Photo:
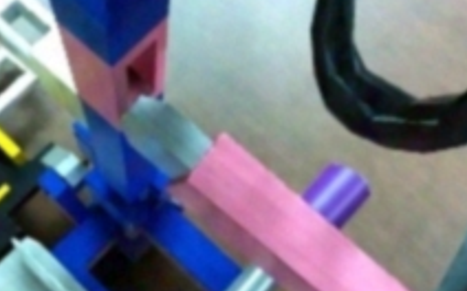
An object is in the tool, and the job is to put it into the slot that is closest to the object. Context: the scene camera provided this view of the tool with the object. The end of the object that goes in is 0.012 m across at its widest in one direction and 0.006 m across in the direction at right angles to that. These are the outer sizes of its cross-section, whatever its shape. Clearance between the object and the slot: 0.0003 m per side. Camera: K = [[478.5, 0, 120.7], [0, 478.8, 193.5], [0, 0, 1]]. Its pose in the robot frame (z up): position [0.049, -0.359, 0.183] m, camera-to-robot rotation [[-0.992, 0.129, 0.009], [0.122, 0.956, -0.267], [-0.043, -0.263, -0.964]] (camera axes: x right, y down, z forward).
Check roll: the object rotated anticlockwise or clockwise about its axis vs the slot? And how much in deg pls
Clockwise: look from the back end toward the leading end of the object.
1 deg anticlockwise
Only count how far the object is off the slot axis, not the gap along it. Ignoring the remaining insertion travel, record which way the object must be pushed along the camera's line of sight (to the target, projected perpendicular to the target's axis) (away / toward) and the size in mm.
Away, 2.0 mm
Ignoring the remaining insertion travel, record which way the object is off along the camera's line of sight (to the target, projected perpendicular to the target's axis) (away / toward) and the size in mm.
Toward, 2.0 mm
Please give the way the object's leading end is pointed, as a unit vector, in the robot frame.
[0.68, -0.67, 0.29]
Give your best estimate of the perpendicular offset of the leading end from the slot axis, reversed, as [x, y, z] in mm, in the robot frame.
[-4.2, -3.3, -0.2]
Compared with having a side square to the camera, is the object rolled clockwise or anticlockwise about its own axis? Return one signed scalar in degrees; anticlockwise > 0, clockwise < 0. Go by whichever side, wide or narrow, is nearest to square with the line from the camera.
-17
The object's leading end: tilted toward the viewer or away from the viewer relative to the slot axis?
toward
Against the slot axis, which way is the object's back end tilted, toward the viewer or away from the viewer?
away
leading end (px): x=128, y=109
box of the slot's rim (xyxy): [125, 38, 156, 114]
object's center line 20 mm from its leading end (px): x=220, y=187
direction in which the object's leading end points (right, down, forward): [-0.77, -0.63, -0.09]
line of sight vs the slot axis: 71 deg
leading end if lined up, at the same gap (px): x=151, y=88
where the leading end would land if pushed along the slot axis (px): x=119, y=100
